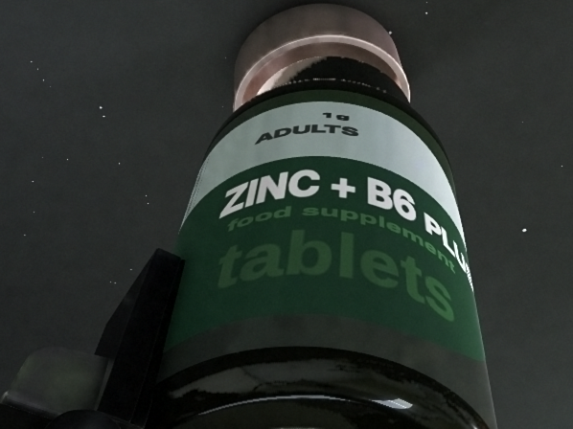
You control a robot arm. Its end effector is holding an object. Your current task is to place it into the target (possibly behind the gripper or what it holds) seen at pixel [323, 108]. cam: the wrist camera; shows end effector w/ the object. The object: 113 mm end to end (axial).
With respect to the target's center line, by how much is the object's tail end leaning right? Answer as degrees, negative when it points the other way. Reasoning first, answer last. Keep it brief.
Leading end at [331, 129]
50 mm back along its center line: [323, 247]
If it were straight, that would be at [355, 271]
The difference has a component of 27.6 px left
At about 4.34 px/mm, that's 27.6 / 4.34 = 6.4 mm
Its tail end leans asin(6.4 / 50) = 7° that way, so its leading end points right
Answer: -7

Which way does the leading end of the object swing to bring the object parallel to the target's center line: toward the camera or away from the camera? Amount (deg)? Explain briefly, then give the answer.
Leading end at [331, 129]
50 mm back along its center line: [323, 247]
If it were straight, that would be at [355, 271]
The difference has a component of 24.8 px toward the camera
At about 2.78 px/mm, that's 24.8 / 2.78 = 8.9 mm
Its tail end leans asin(8.9 / 50) = 10° that way, so its leading end points away from the camera
Answer: Toward, 10 degrees

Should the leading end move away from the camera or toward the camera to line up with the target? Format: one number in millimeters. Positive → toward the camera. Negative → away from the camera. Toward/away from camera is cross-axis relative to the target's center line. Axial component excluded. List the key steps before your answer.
Leading end at [331, 129], target at [323, 108]
Gap along the axis ≈ 12.7 mm
Pushed straight in, it lands at [327, 101]
Its miss has a component of 5.6 px toward the camera
Scale that way ≈ 2.54 px/mm
Offset = 5.6 / 2.54 = 2.2 mm
Answer: -2.2
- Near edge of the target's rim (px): [312, 42]
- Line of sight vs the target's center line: 40 degrees
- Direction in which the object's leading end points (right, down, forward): [0.00, -0.45, 0.89]
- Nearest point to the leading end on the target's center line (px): [327, 136]
